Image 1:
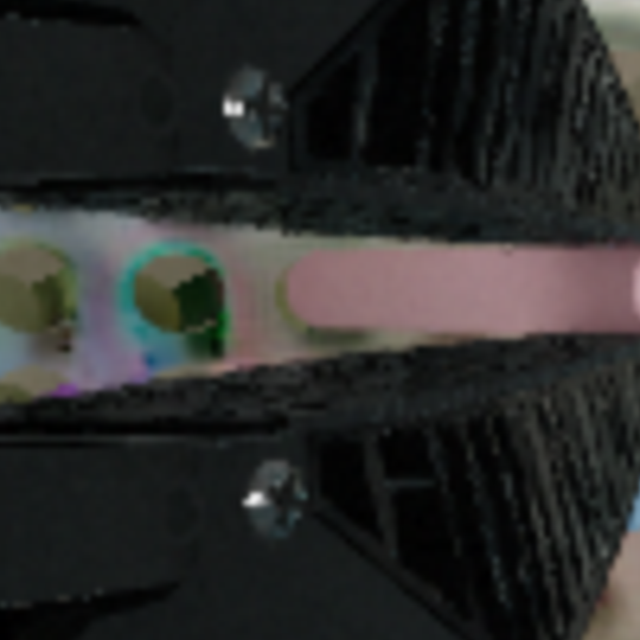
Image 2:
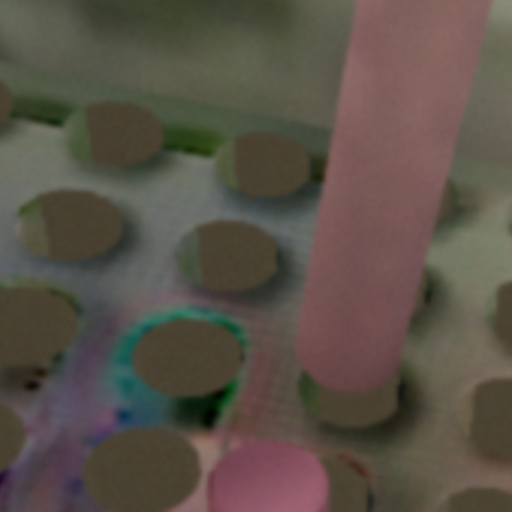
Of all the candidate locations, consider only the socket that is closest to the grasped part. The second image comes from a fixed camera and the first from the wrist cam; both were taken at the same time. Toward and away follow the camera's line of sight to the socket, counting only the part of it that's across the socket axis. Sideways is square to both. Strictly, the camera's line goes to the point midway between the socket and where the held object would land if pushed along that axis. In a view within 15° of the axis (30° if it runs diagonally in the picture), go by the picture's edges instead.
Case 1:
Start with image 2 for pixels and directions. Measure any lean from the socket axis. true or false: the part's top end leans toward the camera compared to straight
true
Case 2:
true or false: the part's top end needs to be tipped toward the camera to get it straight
false
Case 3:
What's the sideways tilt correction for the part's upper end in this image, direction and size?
Left, 6°
